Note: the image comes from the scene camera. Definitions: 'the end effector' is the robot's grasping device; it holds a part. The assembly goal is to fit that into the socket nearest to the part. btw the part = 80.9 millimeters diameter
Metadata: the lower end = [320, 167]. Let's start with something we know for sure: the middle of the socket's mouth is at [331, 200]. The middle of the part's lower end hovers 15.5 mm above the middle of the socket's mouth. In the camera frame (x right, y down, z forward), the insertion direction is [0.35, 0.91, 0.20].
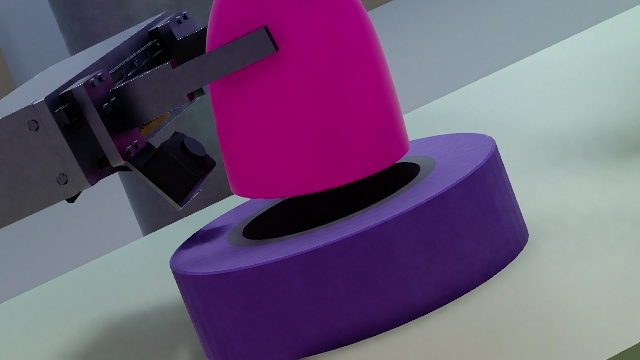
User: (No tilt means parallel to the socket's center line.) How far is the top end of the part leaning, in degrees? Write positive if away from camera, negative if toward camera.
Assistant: -3°

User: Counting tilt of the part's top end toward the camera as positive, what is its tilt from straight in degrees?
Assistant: 3°

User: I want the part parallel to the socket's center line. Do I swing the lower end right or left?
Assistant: right

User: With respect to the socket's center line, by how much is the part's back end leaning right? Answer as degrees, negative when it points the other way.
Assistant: 7
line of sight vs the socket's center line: 78 degrees
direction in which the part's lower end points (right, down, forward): [0.24, 0.94, 0.25]
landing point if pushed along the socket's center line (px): [332, 199]
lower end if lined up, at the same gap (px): [318, 167]
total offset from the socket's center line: 1 mm
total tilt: 7 degrees
